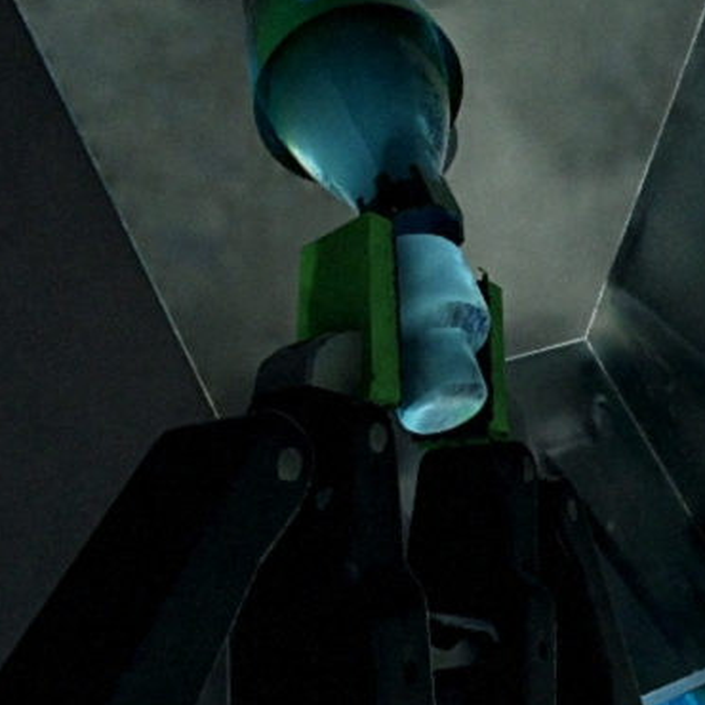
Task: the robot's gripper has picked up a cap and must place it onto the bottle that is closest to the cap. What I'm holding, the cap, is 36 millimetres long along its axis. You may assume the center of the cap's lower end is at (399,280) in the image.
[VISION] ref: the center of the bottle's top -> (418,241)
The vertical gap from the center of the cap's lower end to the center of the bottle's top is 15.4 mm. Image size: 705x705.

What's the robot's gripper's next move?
Move the cap 8 mm right and 7 mm away from the camera. Then guide it straight on.
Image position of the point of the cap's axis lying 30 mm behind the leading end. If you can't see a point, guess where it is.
(437,386)
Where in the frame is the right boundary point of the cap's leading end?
(462,255)
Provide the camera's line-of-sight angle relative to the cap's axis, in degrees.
53°
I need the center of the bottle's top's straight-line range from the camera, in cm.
15.7 cm
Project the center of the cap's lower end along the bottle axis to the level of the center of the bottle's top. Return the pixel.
(384,237)
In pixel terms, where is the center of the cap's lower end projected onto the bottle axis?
(435,283)
